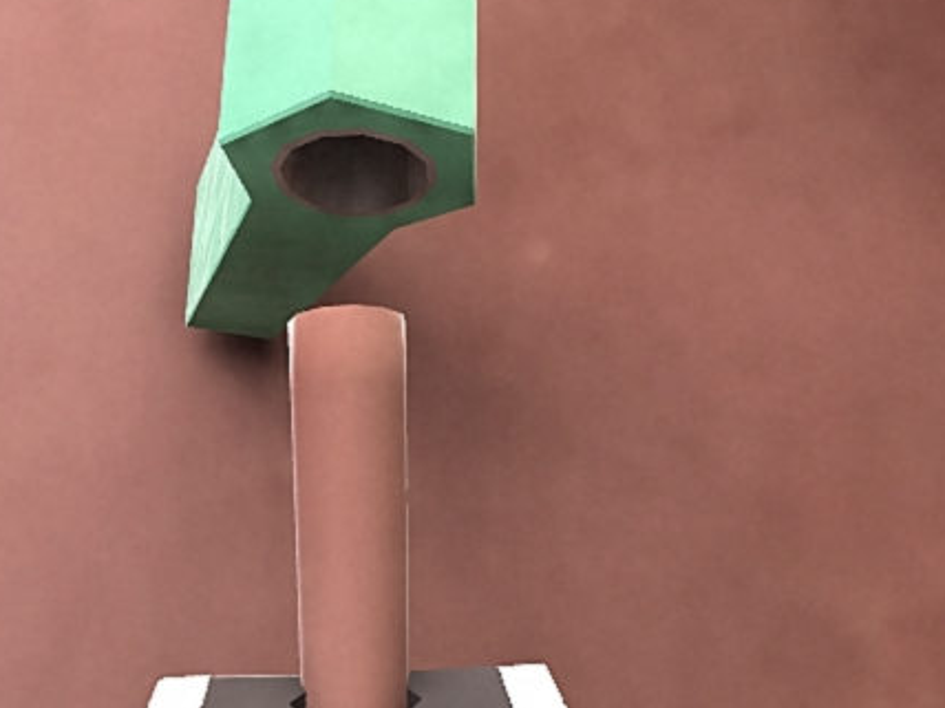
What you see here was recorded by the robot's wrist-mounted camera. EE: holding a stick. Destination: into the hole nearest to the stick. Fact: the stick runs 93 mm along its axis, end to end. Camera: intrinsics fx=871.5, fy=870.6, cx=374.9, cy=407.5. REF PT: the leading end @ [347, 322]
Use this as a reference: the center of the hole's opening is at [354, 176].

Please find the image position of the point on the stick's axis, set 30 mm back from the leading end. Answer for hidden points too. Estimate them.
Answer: [356, 627]
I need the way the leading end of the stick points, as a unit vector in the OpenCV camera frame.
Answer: [-0.03, -0.98, 0.17]
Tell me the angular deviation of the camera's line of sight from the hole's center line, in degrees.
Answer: 61 degrees
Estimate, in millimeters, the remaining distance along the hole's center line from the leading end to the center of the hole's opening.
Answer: 20.4 mm
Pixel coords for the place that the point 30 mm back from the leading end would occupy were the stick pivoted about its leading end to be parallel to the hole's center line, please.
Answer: [334, 628]
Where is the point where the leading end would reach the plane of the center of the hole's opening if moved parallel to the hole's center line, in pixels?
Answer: [354, 141]
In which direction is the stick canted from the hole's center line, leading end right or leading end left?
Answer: left
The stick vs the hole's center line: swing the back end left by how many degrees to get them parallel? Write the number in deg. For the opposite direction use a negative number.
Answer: 4
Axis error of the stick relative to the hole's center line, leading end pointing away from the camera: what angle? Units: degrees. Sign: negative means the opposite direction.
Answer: -4
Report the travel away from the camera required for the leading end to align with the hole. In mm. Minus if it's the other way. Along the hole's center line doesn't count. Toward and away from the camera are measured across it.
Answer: 7.5
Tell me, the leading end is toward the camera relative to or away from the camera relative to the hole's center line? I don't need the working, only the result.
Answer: toward
